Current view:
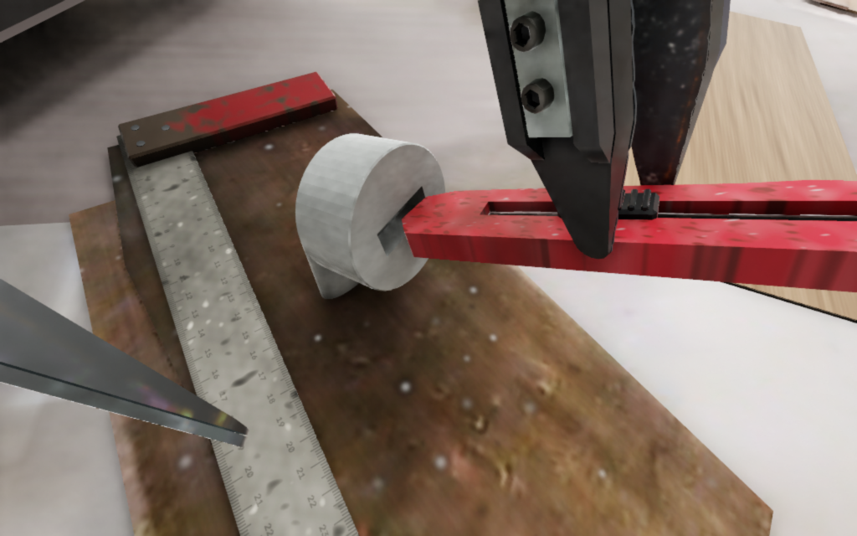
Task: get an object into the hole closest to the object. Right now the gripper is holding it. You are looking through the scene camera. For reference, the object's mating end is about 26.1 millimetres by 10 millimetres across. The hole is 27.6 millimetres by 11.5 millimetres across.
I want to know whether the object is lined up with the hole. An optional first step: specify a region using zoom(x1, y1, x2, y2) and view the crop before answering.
zoom(290, 0, 770, 480)
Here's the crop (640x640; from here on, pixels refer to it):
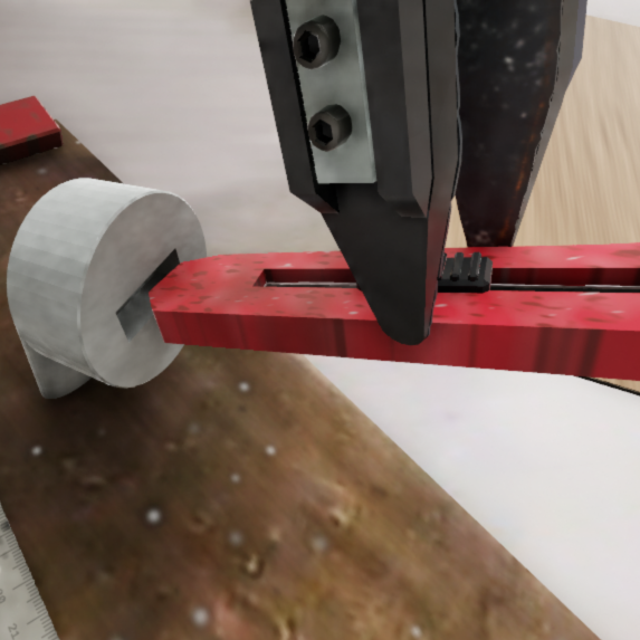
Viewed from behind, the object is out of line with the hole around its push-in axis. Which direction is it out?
Clockwise
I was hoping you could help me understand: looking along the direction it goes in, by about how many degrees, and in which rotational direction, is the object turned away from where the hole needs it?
7.8° clockwise
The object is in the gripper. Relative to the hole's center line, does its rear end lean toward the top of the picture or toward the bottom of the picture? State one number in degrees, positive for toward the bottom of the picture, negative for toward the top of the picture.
-12.2
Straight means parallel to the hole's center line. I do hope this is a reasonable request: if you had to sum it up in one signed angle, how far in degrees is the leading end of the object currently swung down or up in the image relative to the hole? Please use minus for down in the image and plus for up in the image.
-12.2°
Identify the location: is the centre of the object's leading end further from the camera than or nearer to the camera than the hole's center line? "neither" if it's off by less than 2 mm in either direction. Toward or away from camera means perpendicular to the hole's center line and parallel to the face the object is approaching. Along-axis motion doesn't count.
neither
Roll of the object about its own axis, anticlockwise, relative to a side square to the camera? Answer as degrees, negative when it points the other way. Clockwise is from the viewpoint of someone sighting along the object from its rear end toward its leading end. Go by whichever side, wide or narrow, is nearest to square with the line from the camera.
+34.8
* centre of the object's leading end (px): [163, 297]
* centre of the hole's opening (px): [152, 294]
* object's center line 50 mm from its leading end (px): [350, 304]
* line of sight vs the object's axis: 55.7 degrees
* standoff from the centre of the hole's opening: 0.0039 m
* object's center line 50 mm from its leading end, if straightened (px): [340, 351]
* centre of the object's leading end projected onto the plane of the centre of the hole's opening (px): [152, 294]
